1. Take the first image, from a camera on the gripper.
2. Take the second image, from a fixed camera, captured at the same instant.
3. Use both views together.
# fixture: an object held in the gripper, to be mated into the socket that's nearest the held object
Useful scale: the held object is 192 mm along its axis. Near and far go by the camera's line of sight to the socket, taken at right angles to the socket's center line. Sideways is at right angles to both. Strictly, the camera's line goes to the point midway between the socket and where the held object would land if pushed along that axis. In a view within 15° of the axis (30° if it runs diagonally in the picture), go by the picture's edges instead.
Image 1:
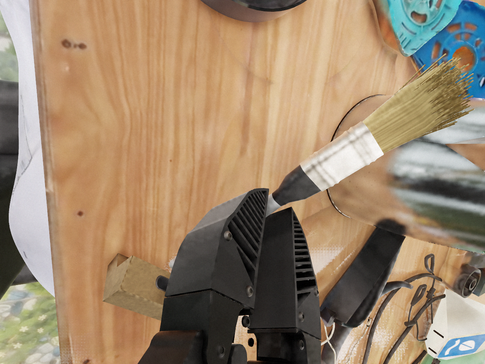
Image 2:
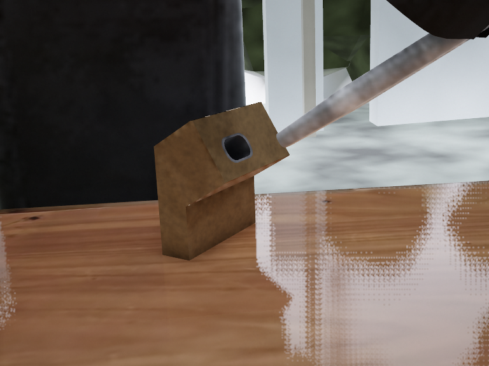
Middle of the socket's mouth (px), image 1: (165, 284)
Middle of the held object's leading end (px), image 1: (174, 265)
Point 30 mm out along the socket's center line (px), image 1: (191, 268)
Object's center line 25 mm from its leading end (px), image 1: (197, 251)
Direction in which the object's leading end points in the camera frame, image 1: [-0.74, 0.54, 0.39]
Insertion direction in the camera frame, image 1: [-0.74, 0.55, 0.38]
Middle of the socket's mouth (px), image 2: (237, 147)
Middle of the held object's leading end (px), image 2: (284, 139)
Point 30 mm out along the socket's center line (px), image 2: (298, 109)
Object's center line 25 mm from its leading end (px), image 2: (338, 105)
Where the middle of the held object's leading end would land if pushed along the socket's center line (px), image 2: (252, 158)
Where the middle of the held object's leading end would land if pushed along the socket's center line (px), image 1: (161, 274)

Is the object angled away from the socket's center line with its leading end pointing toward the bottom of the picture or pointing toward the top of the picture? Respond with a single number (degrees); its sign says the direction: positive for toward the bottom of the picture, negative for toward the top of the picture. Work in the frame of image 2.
+1

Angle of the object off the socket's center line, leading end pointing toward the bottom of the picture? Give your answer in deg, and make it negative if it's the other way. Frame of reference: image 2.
+1

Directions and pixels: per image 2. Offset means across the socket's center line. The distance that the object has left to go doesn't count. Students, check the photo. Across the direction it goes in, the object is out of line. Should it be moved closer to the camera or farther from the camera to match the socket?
Closer

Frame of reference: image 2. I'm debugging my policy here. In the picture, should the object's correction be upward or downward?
Upward

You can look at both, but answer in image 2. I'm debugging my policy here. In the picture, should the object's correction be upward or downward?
Upward

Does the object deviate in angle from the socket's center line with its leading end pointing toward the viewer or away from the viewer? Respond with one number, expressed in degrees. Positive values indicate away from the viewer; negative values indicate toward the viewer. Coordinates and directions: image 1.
+1
